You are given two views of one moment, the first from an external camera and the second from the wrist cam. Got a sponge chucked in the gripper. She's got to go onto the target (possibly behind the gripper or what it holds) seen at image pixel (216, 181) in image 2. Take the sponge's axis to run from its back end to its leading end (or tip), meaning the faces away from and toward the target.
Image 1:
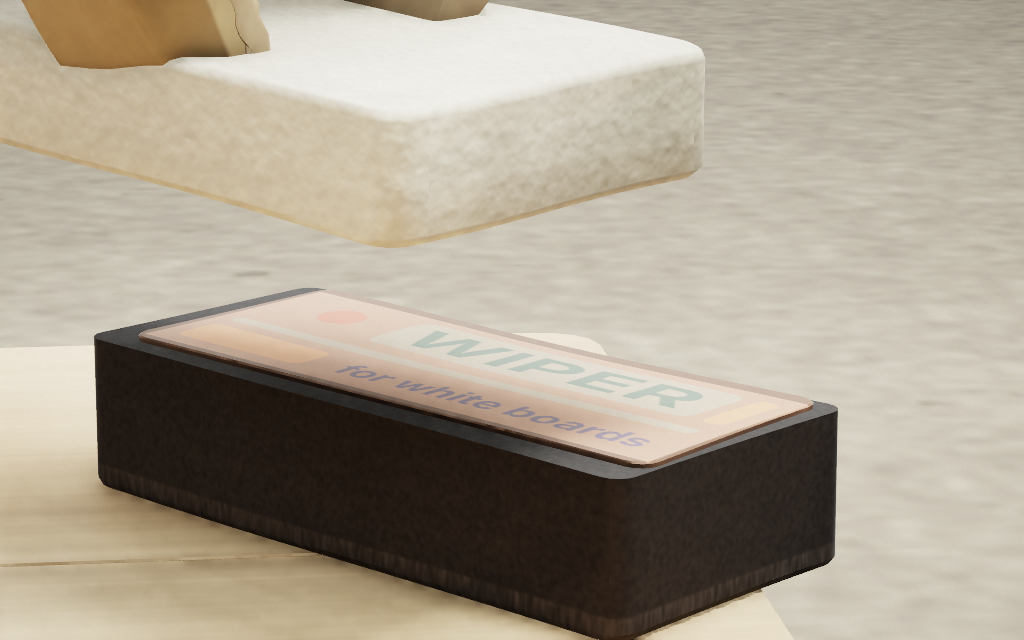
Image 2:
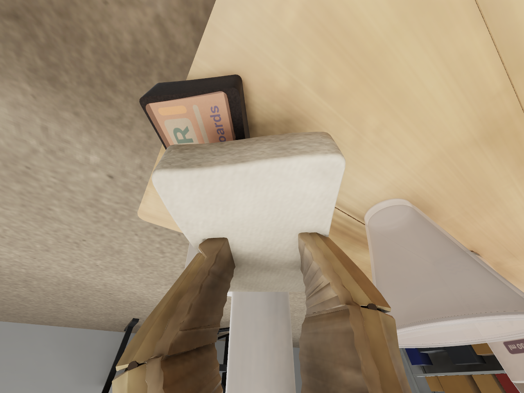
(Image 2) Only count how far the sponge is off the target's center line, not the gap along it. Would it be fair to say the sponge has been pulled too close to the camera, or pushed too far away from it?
pulled

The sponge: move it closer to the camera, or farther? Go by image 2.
Farther

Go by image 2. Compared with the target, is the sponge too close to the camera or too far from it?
Too close

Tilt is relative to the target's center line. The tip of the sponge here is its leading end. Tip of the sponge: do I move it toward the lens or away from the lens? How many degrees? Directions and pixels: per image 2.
Toward the lens, 3°

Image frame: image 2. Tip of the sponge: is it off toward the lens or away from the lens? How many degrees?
Away from the lens, 3°

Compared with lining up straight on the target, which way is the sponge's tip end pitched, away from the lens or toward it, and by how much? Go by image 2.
Away from the lens, 3°

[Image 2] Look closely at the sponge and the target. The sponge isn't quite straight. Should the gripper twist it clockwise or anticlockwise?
clockwise

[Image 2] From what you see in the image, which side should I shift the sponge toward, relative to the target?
The left

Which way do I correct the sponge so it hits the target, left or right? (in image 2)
left

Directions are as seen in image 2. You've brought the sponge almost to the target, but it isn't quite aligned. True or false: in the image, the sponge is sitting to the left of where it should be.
False
